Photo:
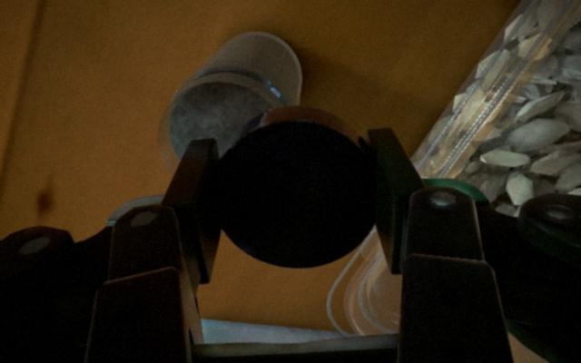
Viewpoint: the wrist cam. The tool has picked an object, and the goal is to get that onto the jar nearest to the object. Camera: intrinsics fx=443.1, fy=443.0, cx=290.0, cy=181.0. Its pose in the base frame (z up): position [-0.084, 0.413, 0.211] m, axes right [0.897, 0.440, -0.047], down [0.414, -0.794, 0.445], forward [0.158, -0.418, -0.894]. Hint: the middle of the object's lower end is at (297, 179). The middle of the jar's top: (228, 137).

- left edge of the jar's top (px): (170, 121)
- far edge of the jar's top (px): (217, 188)
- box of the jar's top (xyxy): [170, 80, 285, 188]
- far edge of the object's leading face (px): (277, 240)
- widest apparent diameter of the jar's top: 120 px
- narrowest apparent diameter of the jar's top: 108 px
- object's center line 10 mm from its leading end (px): (295, 197)
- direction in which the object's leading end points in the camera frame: [0.05, -0.47, 0.88]
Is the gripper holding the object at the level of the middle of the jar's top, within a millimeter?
no
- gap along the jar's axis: 14.9 mm
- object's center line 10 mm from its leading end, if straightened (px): (295, 196)
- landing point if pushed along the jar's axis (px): (298, 159)
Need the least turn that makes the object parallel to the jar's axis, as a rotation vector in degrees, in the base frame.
[-1, -1, 0]
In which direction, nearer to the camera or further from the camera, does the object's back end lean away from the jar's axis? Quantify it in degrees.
further, 2°
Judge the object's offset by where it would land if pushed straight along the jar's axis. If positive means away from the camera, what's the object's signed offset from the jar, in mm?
+0.7 mm
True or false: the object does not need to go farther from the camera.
True
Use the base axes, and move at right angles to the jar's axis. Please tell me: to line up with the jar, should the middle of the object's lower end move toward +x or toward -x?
-x
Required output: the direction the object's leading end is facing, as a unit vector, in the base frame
[-0.01, 0.03, -1.00]
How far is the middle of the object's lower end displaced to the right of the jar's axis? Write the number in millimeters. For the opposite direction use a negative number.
23.0
